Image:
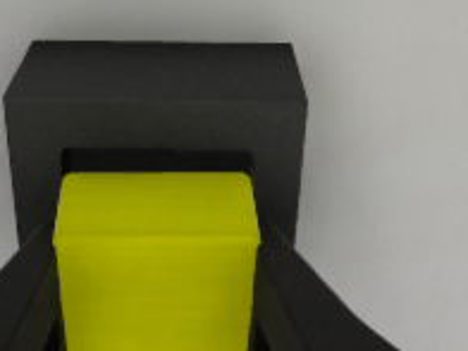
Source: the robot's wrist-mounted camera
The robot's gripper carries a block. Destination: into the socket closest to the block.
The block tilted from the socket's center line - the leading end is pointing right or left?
left

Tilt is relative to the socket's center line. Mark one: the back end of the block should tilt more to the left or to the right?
left

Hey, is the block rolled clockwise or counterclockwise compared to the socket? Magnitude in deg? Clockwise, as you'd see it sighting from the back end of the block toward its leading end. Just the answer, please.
0°

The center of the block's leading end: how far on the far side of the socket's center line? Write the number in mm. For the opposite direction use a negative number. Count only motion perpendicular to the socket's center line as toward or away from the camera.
0.0

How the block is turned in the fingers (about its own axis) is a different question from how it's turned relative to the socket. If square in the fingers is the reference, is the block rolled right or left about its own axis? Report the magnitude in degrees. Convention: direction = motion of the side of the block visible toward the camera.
0°

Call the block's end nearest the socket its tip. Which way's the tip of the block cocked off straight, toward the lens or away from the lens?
Toward

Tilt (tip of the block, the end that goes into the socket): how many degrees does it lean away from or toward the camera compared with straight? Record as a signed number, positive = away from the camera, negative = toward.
-7°

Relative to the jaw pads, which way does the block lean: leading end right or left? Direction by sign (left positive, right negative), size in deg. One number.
0

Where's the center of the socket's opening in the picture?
[157, 230]

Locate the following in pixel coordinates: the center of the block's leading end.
[156, 239]

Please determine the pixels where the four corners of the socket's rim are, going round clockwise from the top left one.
[59, 146], [256, 151], [246, 306], [70, 300]

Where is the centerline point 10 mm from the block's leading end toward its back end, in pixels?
[156, 286]

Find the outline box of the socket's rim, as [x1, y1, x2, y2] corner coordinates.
[59, 146, 256, 306]

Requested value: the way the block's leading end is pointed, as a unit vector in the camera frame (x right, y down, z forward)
[0.01, -0.56, 0.83]

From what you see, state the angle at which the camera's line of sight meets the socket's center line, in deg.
36

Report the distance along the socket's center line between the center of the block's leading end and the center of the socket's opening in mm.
2.5 mm

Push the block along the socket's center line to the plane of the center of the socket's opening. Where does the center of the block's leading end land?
[157, 230]
